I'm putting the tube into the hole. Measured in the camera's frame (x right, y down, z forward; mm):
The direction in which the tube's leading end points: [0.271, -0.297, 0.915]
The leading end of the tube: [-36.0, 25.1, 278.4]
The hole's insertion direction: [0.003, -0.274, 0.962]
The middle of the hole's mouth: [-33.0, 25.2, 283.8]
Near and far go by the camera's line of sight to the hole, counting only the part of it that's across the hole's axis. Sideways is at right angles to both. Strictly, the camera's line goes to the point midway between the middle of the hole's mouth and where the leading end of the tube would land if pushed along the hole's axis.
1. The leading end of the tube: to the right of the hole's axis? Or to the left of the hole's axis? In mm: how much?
Left, 3 mm
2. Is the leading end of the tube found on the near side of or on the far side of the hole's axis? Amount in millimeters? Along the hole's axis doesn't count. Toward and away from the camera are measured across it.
0 mm
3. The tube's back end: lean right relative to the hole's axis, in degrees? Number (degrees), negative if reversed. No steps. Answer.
-14
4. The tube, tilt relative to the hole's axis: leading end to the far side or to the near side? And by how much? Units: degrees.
Near side, 7°
